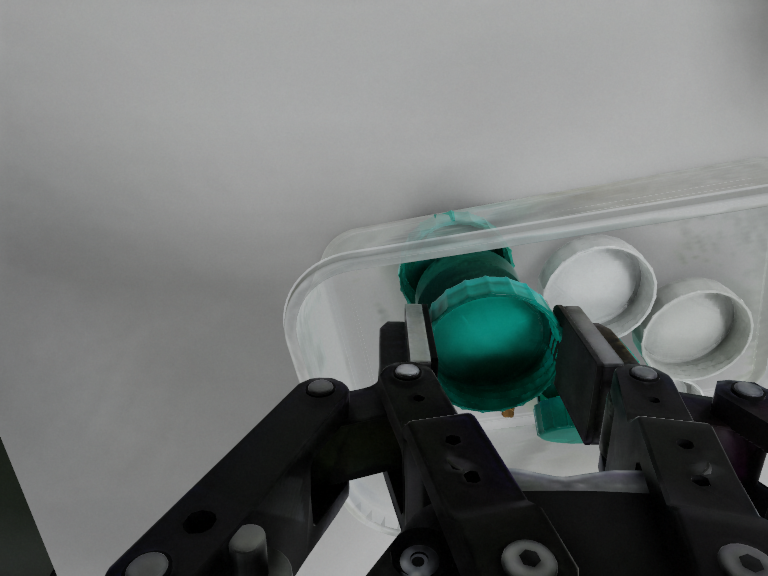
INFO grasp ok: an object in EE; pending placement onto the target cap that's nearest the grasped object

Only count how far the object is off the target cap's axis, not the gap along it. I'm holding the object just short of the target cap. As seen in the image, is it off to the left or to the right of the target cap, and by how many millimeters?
To the right, 2.7 mm

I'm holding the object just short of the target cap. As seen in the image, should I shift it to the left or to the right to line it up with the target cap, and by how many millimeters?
To the left, 2.7 mm

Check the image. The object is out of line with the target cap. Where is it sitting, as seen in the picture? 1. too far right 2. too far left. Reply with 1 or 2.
1

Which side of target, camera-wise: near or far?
Near.
